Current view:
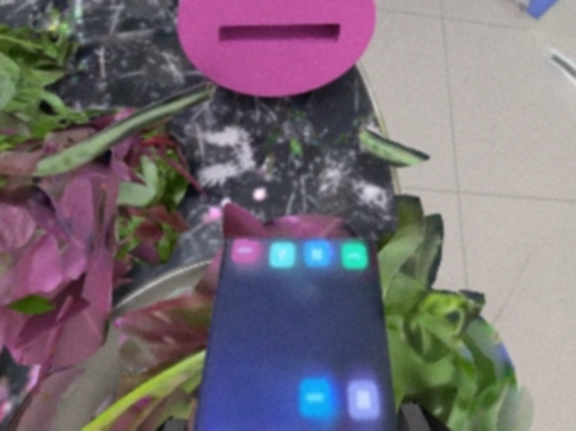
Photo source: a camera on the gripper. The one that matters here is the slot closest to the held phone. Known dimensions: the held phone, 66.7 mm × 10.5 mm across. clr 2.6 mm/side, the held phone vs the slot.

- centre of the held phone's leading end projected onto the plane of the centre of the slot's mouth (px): (276, 55)
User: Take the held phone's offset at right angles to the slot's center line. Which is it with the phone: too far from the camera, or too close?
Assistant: Too far from the camera, 17 mm.
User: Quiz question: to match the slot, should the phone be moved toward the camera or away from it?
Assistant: Toward it
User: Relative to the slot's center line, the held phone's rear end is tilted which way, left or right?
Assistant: left
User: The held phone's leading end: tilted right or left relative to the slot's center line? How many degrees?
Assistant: right, 8°
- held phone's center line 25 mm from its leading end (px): (299, 301)
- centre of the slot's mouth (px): (280, 35)
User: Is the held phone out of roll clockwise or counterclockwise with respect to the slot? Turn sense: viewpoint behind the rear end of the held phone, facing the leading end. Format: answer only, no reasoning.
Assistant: counterclockwise
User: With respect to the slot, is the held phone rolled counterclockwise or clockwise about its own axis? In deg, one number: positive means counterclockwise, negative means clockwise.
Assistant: 3
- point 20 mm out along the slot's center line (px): (284, 58)
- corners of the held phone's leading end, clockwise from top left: (226, 235), (374, 237), (371, 246), (228, 245)
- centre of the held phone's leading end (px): (300, 241)
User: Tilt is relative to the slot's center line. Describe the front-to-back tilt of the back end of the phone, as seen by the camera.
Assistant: Leaning toward the camera
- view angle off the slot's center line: 42°
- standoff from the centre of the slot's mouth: 118 mm
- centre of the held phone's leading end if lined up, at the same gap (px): (310, 226)
